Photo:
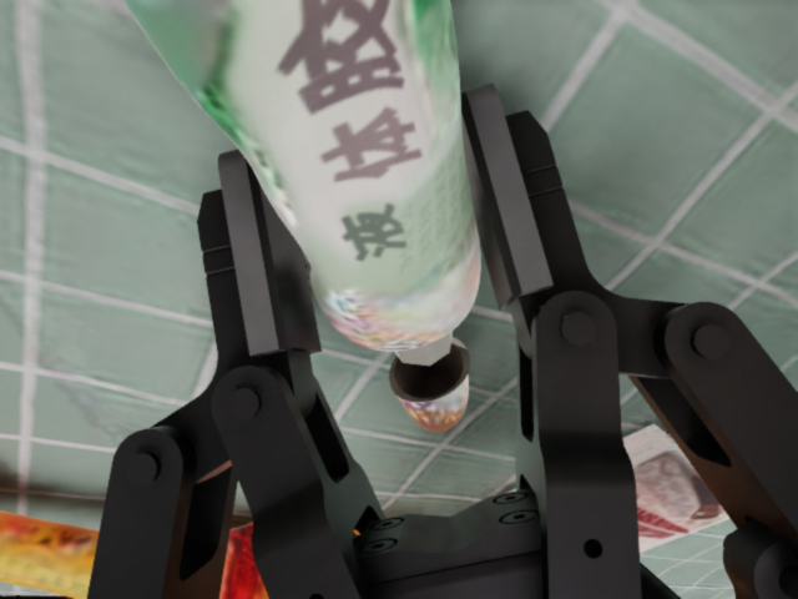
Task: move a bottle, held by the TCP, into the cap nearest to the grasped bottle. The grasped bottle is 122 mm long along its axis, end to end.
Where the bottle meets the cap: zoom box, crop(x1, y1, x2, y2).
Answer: crop(280, 40, 630, 390)
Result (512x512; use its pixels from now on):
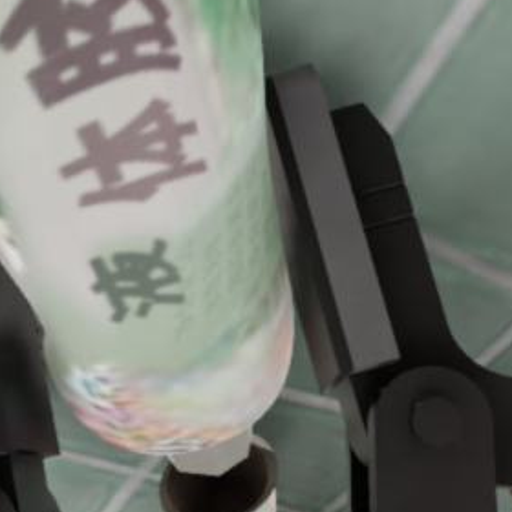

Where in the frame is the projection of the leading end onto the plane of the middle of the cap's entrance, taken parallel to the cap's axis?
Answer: (222, 465)

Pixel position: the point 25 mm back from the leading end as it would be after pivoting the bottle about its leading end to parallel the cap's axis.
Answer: (171, 330)

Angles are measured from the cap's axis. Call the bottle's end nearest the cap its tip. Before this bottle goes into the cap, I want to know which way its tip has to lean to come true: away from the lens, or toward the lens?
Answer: Toward the lens

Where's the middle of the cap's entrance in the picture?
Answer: (216, 478)

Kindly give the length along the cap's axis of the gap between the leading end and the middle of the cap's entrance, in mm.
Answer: 10.6

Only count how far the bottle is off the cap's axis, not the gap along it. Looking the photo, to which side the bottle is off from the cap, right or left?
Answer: Right

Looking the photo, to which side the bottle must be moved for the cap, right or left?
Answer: Left

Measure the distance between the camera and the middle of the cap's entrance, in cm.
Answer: 14.0 cm

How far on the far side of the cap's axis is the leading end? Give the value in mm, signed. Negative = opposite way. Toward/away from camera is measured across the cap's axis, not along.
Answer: 2.4

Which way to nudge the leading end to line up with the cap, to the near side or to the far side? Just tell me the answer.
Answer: Near side

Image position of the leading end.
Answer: (209, 430)
